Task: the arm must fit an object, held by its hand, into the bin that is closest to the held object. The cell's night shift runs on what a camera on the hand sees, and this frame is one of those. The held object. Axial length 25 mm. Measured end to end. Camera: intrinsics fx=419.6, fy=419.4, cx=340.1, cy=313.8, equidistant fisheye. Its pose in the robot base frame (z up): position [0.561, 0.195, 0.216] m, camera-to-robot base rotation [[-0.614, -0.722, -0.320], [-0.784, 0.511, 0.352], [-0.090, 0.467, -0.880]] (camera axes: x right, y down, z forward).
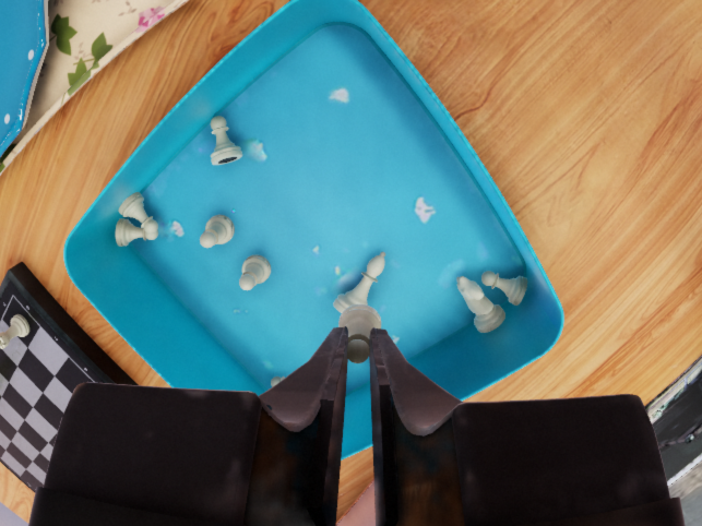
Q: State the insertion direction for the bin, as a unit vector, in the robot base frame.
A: [0.00, 0.00, -1.00]
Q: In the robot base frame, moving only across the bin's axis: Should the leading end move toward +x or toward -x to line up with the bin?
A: +x
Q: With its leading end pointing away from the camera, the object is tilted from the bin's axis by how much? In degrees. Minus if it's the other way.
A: -1
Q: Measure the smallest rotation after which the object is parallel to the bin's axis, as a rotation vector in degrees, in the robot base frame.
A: [0, 1, 0]
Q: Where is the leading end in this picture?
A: (360,322)
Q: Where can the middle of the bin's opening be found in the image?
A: (295,292)
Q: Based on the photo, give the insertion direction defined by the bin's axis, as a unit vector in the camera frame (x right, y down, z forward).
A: [0.09, -0.47, 0.88]
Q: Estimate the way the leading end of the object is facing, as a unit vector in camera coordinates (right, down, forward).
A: [0.08, -0.48, 0.87]
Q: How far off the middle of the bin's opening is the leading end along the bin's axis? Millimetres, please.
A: 13.5 mm
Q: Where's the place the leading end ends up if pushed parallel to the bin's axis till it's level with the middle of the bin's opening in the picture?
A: (361,306)
